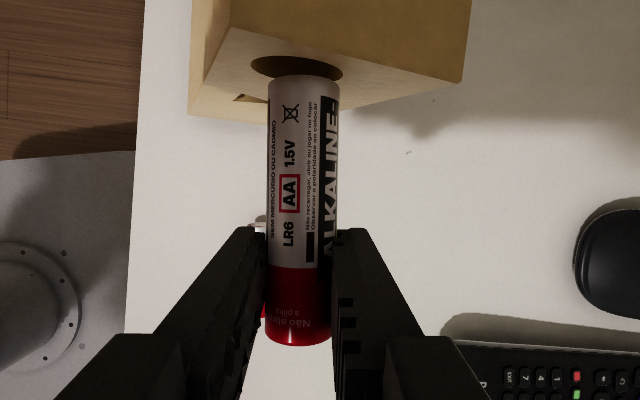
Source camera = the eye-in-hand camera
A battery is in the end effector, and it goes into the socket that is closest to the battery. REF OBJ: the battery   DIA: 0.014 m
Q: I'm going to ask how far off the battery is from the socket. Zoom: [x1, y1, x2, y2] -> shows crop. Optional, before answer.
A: [110, 50, 450, 390]
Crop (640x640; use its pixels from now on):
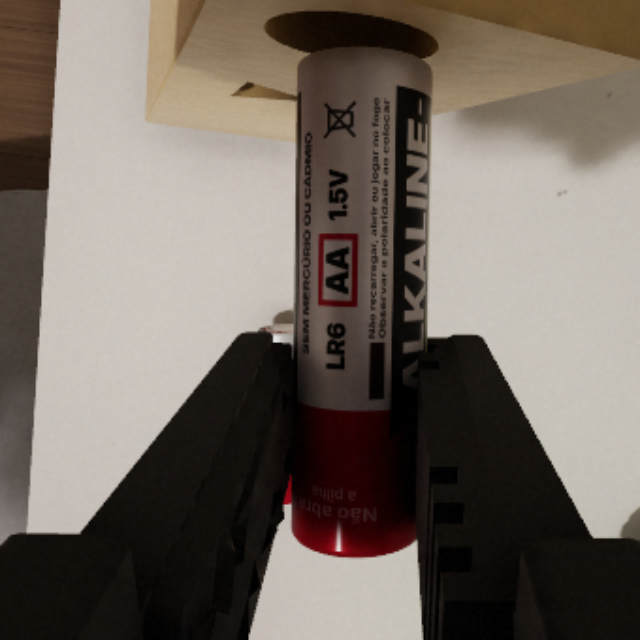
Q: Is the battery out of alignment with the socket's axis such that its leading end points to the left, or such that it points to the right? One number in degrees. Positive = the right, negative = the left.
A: -4
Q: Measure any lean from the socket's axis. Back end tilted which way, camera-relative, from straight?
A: Toward the camera.
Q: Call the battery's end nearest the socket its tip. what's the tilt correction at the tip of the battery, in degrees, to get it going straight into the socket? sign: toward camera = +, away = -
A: +5°
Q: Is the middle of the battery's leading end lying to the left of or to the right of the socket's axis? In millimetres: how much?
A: 2 mm right
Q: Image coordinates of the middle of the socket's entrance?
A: (352, 40)
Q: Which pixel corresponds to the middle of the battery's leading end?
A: (365, 65)
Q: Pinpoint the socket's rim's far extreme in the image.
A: (351, 61)
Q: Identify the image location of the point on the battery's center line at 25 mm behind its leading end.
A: (361, 305)
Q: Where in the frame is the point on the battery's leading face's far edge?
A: (363, 84)
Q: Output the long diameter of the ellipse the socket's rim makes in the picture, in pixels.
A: 175
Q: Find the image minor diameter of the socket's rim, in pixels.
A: 48
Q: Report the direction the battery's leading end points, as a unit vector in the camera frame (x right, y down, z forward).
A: [0.02, -1.00, -0.03]
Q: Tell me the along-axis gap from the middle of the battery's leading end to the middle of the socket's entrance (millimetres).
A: 2
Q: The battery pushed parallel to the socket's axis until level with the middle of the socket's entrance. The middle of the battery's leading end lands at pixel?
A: (367, 41)
